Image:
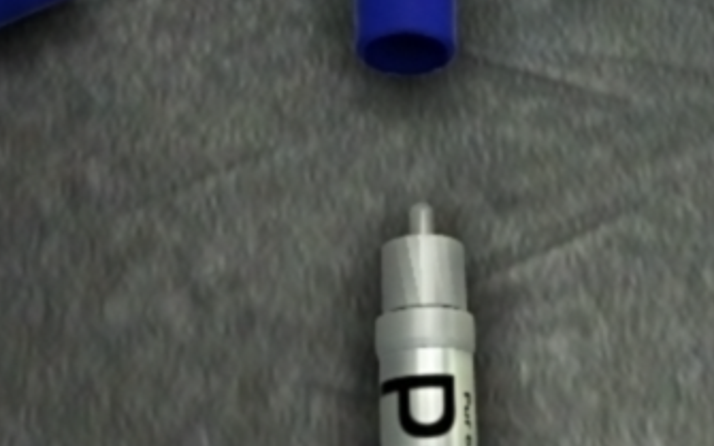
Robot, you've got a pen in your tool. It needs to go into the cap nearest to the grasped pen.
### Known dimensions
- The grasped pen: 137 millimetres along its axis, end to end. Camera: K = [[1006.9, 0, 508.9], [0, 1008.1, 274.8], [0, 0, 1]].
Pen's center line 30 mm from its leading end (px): [427, 388]
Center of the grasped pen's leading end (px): [421, 203]
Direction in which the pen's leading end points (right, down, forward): [-0.06, -0.95, 0.31]
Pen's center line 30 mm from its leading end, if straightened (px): [424, 391]
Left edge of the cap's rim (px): [362, 54]
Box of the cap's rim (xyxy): [363, 32, 449, 74]
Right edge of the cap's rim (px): [449, 54]
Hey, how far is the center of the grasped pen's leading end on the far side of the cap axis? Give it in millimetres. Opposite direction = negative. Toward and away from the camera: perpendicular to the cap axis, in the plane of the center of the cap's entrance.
+0.1
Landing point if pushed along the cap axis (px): [418, 54]
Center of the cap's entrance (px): [406, 54]
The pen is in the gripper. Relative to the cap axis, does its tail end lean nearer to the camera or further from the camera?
Nearer
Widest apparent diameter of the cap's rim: 86 px
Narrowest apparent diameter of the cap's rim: 41 px
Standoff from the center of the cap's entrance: 26.0 mm
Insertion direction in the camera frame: [-0.04, -0.96, 0.26]
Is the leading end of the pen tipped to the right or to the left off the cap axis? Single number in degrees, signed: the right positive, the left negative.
-0.7
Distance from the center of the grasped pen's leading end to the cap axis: 2.0 mm
